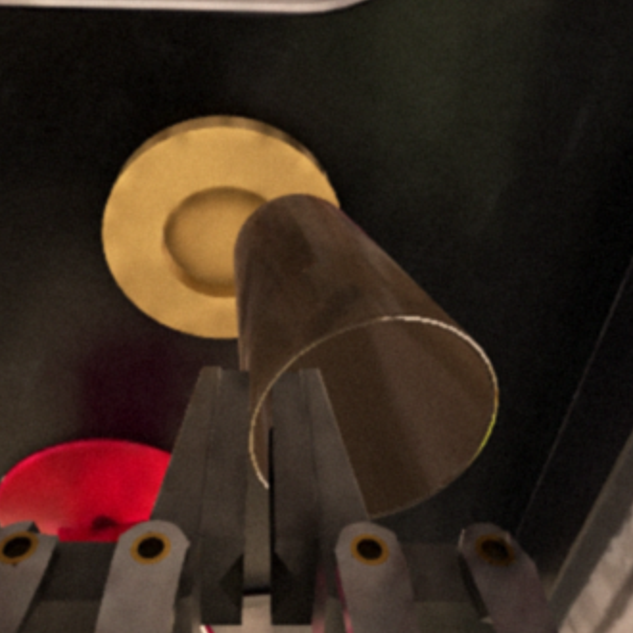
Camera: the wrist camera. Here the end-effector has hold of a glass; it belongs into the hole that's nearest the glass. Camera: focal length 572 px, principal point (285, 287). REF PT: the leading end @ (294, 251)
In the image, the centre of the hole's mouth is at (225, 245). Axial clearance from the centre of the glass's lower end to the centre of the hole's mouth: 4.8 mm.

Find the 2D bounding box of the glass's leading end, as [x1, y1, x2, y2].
[233, 192, 352, 304]
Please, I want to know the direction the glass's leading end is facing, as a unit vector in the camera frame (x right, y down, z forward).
[-0.17, -0.45, 0.88]
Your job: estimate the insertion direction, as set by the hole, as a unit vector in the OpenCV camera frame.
[-0.09, -0.55, 0.83]
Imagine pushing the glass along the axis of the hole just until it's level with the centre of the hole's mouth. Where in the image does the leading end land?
(293, 245)
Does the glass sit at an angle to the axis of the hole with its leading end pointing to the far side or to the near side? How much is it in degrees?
6° to the far side
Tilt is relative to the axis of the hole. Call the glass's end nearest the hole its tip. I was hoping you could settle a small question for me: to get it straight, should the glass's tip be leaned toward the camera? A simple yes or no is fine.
Yes
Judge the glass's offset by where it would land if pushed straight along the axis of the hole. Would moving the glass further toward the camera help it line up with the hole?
Yes
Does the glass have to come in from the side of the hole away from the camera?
Yes
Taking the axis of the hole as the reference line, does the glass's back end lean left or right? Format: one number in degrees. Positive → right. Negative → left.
5
